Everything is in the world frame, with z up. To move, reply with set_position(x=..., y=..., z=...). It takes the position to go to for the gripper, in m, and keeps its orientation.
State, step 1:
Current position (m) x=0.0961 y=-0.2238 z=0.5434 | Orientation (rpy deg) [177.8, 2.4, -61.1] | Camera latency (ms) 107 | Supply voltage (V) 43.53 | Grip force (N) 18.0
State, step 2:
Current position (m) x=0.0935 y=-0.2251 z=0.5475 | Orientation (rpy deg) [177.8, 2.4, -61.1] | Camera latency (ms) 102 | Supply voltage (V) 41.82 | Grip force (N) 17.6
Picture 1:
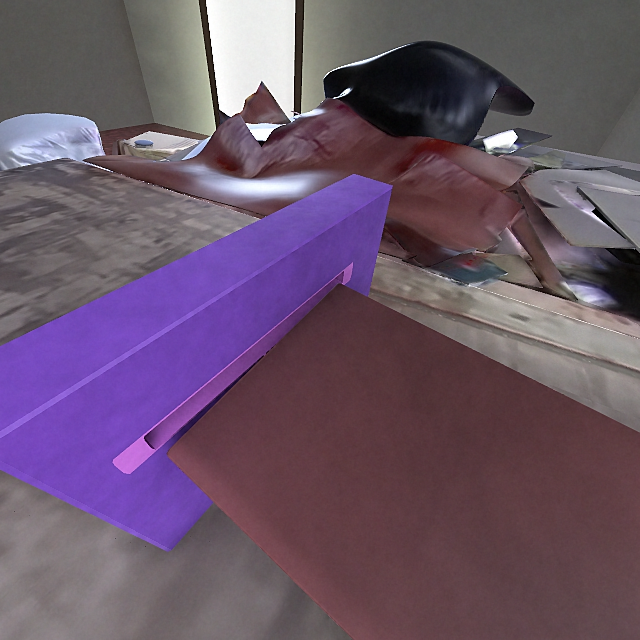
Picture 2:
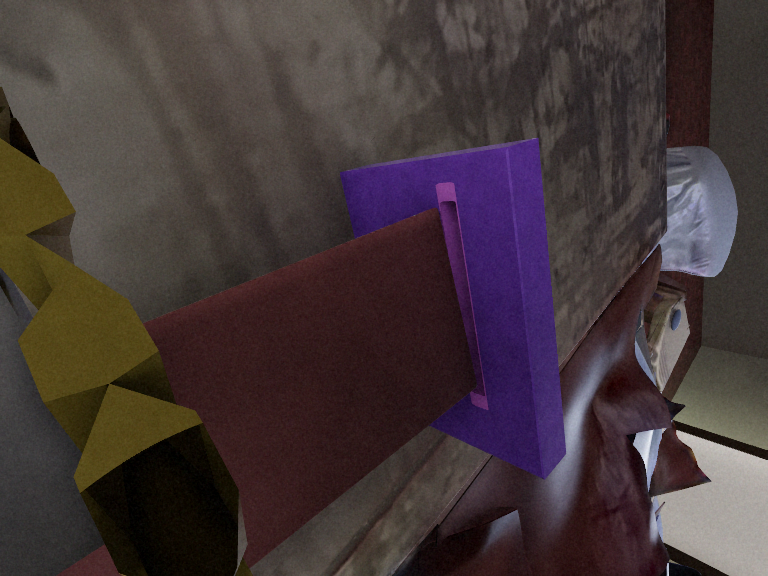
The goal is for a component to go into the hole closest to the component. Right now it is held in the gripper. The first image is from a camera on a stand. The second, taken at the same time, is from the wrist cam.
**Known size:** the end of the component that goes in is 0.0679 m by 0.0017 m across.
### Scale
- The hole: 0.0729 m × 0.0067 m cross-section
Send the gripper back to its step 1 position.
set_position(x=0.0961, y=-0.2238, z=0.5434)
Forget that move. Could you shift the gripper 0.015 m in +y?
set_position(x=0.0935, y=-0.2101, z=0.5475)
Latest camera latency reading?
102 ms
